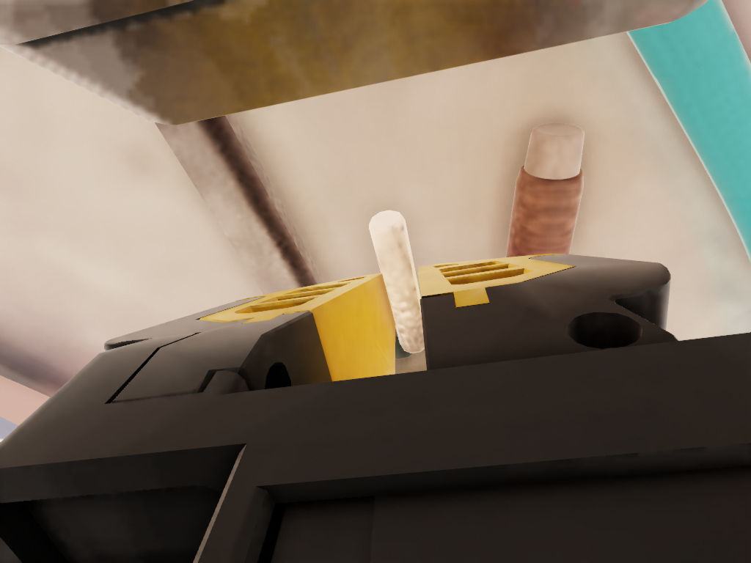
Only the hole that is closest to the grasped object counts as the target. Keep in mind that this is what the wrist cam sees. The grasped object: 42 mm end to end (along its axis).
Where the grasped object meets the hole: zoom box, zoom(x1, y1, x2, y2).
zoom(350, 240, 520, 410)
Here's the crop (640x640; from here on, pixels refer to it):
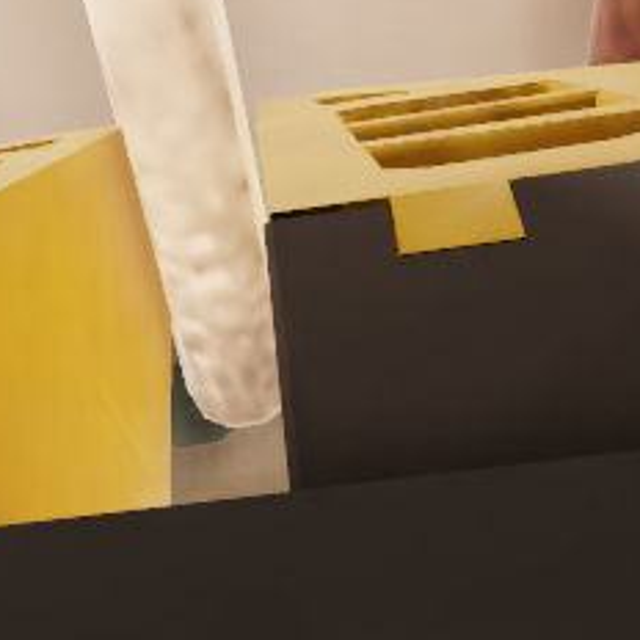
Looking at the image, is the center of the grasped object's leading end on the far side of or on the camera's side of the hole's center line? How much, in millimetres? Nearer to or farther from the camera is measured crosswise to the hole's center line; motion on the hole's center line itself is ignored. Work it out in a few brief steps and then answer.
Leading end at [245, 393], hole at [195, 400]
Gap along the axis ≈ 2.5 mm
Pushed straight in, it lands at [250, 418]
Its miss has a component of 29.9 px towards the camera
Scale that way ≈ 9.26 px/mm
Offset = 29.9 / 9.26 = 3.2 mm
So: 3.2 mm to the camera's side
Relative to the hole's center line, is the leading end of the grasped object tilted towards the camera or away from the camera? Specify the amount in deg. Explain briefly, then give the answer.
If it were straight, the grasped object would be seen about 47° from end-on
It's seen about 40° from end-on
Its back end leans 47 - 40 = 7° towards the camera, so its leading end points away from the camera
So: 7 degrees away
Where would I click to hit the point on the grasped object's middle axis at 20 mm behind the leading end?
[199, 197]
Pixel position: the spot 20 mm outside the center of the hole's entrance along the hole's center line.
[142, 190]
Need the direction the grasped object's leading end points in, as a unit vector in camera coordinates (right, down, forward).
[0.20, 0.73, 0.65]
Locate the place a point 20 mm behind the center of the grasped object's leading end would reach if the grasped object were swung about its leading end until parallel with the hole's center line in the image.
[195, 174]
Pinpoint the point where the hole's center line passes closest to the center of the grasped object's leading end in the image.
[188, 376]
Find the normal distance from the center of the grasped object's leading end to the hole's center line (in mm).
4.9
